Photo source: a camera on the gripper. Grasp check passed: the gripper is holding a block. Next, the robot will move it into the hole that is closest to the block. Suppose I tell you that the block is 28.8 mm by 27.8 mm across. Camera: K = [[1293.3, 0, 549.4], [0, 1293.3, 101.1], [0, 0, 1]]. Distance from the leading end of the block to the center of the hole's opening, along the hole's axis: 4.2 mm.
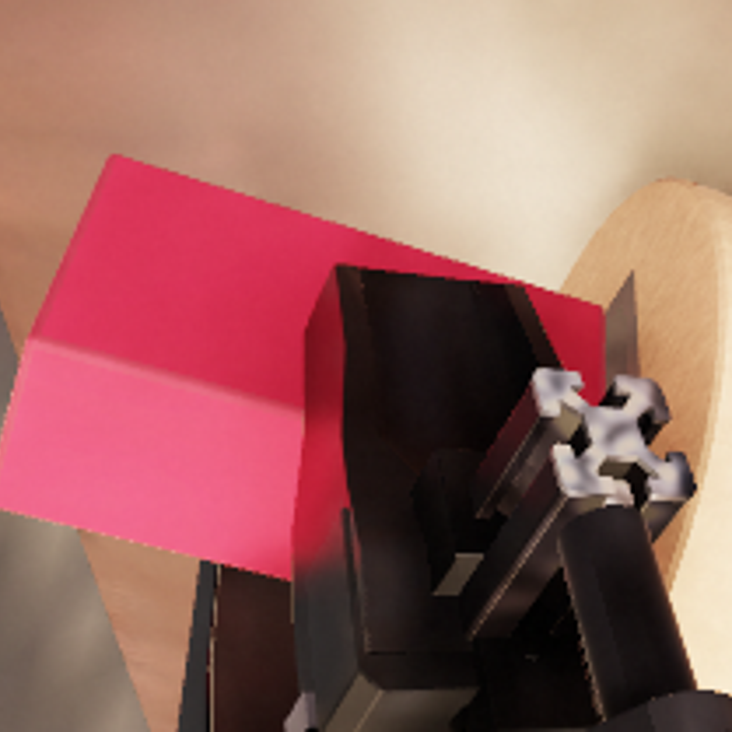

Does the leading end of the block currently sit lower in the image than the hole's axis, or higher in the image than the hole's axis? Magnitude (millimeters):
Lower, 1.5 mm
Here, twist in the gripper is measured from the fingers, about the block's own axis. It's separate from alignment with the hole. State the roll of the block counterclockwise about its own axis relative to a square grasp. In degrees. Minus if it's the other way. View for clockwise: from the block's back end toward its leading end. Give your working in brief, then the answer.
Across its leading end, its midline runs from [557, 574] to [559, 378]
Square in the fingers, that would run from [559, 571] to [558, 380]
So it's rolled about 2° clockwise
So: -2
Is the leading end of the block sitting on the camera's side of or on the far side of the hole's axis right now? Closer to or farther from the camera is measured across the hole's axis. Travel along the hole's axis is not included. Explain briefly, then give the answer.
Leading end at [558, 469], hole at [574, 460]
Gap along the axis ≈ 4.2 mm
Pushed straight in, it lands at [591, 479]
Its miss has a component of 20.9 px towards the camera
Scale that way ≈ 2.7 px/mm
Offset = 20.9 / 2.7 = 7.7 mm
So: Camera's side
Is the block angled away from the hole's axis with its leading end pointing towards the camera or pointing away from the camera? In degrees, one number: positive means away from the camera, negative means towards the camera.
0
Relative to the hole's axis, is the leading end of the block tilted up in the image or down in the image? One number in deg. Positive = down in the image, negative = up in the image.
-1
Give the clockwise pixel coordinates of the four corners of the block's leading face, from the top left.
[607, 305], [613, 501], [508, 638], [516, 443]
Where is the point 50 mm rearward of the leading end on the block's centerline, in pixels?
[140, 351]
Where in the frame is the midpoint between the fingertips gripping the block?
[343, 387]
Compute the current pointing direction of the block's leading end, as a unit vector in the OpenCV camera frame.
[0.92, 0.32, 0.23]
